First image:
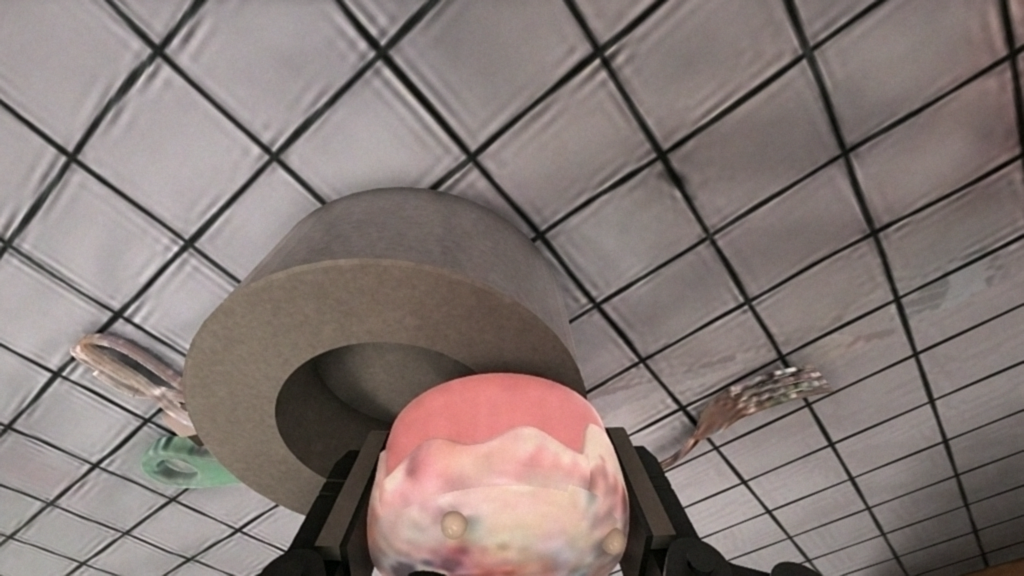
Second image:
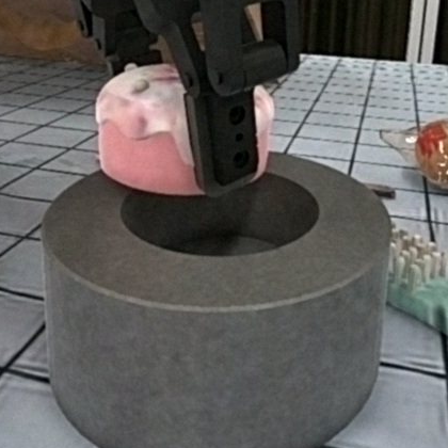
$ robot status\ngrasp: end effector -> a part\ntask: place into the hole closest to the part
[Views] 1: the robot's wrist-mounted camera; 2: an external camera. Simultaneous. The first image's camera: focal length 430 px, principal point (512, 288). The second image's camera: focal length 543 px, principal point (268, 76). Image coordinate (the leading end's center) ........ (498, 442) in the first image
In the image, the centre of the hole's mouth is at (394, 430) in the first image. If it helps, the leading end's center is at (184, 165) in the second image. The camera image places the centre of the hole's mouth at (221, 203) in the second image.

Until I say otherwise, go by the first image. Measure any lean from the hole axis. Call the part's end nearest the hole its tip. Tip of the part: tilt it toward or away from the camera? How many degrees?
Away, 3°
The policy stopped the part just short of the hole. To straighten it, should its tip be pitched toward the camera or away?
Its tip should be pitched away from the camera.
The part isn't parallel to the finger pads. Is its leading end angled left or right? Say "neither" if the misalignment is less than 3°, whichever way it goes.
neither
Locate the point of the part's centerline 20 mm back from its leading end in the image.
(499, 507)
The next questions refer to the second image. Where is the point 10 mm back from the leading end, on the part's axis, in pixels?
(185, 141)
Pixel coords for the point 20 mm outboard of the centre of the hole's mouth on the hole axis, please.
(222, 150)
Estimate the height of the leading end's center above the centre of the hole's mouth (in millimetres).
3.1
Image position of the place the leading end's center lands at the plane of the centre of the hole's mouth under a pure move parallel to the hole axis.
(184, 173)
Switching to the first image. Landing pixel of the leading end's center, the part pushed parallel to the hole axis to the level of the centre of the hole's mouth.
(497, 434)
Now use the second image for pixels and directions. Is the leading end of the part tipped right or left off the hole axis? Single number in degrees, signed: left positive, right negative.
+2
